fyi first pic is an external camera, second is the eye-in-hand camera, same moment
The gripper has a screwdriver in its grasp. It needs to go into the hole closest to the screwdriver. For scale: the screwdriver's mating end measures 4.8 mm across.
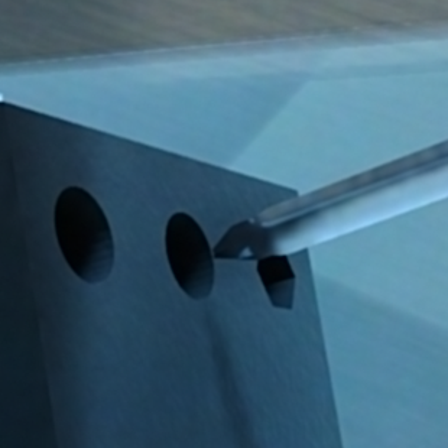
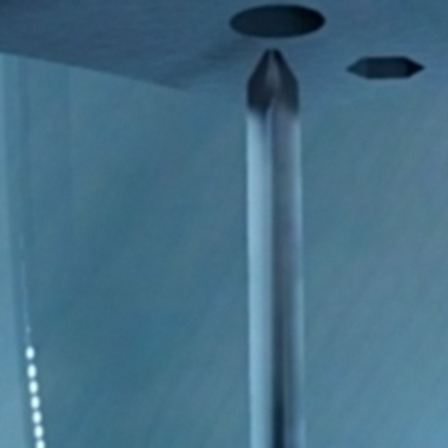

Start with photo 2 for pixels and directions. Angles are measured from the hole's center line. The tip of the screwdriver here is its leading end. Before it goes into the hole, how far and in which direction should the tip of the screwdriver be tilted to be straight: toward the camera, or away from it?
5° toward the camera
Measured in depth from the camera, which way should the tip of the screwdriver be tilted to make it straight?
Toward the camera
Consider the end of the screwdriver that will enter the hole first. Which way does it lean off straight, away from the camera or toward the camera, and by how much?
Away from the camera, 5°
